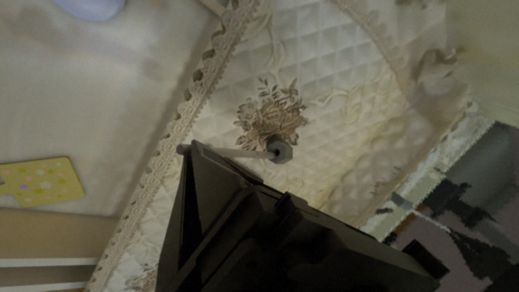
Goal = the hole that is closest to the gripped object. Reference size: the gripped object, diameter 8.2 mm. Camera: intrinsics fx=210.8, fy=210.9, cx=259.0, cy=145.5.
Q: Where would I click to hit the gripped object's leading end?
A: (271, 155)
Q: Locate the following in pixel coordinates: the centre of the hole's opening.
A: (275, 152)
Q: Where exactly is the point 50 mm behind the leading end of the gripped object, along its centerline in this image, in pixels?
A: (254, 154)
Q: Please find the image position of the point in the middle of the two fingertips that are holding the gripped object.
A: (197, 149)
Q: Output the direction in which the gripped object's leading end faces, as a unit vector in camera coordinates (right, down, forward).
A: [0.41, 0.07, 0.91]
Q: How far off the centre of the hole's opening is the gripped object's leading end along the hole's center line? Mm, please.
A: Unclear at this size: roughly 0 to 10 mm. A closer look would help.
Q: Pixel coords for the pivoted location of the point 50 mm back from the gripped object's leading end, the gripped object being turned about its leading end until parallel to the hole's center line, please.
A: (253, 154)
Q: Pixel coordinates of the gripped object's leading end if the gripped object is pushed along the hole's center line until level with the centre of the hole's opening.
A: (272, 155)
